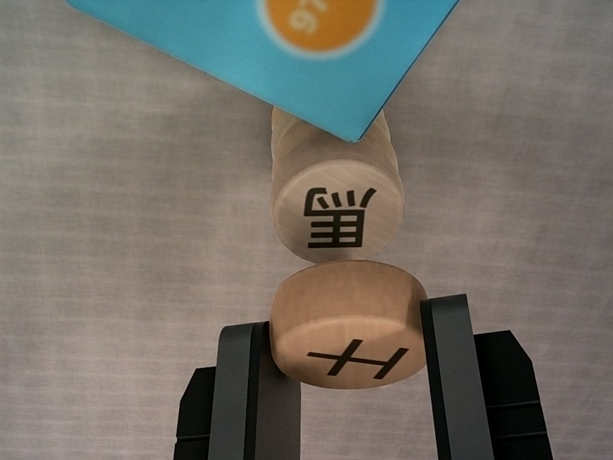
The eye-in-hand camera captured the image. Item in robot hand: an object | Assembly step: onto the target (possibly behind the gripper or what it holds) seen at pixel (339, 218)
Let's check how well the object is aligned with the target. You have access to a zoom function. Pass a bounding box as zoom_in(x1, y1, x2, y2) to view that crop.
zoom_in(190, 90, 540, 440)
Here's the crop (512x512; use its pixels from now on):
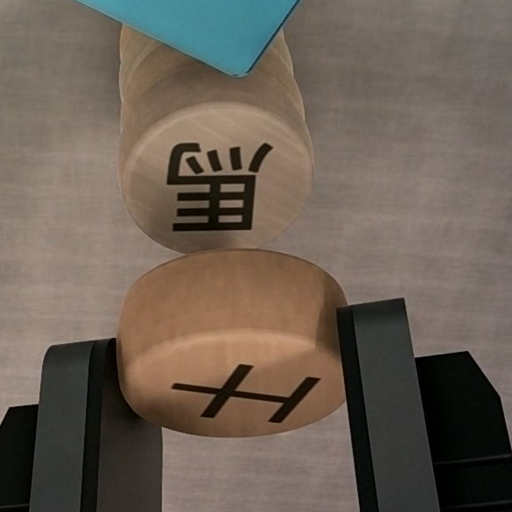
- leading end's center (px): x=233, y=305
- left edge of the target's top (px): x=121, y=200
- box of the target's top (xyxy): [121, 104, 314, 260]
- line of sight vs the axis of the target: 37°
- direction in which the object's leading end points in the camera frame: [0.00, -0.81, 0.59]

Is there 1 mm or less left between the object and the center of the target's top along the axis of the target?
no
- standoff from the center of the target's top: 21.5 mm
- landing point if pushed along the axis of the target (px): x=216, y=186
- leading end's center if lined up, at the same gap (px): x=234, y=306

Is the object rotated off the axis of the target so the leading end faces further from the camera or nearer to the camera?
nearer

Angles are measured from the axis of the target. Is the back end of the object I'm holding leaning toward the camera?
No.

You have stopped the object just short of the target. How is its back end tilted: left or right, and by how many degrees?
Left, 5°

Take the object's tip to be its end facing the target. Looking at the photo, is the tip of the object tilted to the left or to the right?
To the right.
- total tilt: 16°
